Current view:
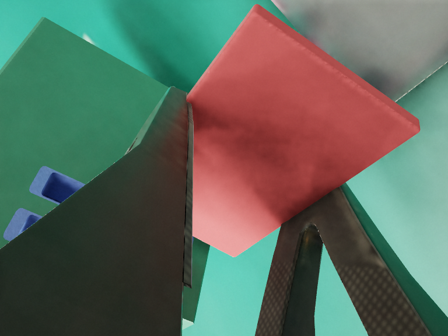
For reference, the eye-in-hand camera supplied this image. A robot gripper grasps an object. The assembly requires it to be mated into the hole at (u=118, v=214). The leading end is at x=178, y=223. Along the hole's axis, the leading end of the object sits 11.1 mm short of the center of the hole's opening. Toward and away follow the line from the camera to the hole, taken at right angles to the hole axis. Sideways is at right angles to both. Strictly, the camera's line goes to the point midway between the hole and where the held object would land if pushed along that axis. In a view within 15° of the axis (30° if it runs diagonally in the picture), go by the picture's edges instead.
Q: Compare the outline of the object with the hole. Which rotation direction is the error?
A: Clockwise

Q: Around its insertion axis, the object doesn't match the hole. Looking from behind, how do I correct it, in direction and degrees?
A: Counter-clockwise by 4°

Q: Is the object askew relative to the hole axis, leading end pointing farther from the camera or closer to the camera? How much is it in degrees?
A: closer, 1°

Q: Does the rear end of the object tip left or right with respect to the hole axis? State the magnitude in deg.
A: left, 1°

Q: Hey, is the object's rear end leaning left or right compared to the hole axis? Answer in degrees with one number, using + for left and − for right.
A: 1

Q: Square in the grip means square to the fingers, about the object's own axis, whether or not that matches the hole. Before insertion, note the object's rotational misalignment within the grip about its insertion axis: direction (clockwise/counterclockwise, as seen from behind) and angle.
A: Clockwise, 5°

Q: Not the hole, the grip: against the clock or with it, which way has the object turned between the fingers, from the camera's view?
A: with
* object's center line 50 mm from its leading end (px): x=283, y=125
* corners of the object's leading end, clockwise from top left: x=119, y=185, x=237, y=247, x=234, y=258, x=114, y=196
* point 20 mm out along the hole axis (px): x=144, y=183
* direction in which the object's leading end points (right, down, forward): [-0.51, 0.50, 0.70]
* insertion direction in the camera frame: [-0.52, 0.49, 0.70]
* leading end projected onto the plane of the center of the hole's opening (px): x=162, y=237
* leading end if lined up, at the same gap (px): x=131, y=198
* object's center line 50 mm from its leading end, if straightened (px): x=284, y=129
